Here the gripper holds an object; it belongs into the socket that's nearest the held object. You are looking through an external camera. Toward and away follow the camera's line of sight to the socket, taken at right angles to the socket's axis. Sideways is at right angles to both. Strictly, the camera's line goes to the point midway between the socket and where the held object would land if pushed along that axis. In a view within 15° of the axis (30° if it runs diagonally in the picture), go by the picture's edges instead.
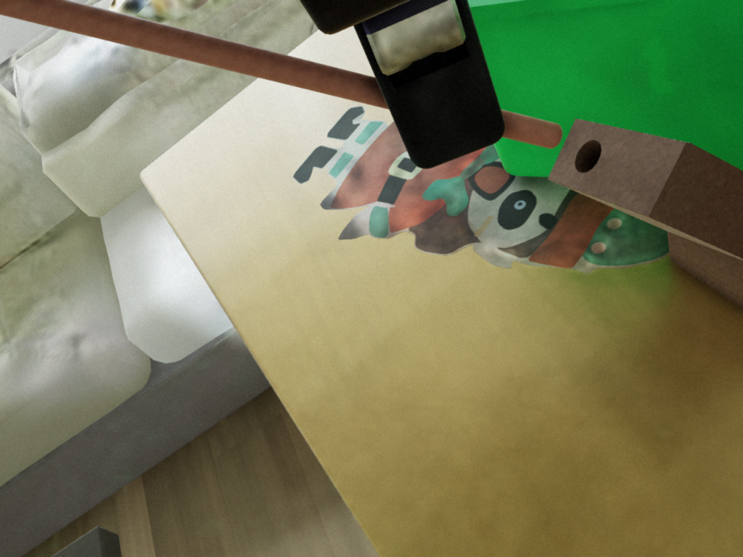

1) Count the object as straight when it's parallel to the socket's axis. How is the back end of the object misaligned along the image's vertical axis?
Tilted down

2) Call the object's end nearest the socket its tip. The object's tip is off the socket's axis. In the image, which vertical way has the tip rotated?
Up

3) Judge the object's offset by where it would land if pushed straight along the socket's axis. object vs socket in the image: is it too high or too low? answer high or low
high

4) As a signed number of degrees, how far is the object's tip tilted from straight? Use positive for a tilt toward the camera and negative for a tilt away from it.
+11.1°

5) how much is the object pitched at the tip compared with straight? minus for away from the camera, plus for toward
+11.1°

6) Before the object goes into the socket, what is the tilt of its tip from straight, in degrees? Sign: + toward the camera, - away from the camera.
+11.1°

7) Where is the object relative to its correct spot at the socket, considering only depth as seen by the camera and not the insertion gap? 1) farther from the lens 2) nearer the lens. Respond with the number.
1

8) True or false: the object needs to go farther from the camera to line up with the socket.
False

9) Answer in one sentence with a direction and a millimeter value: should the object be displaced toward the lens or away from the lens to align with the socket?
It should be displaced 5.0 mm toward the lens.
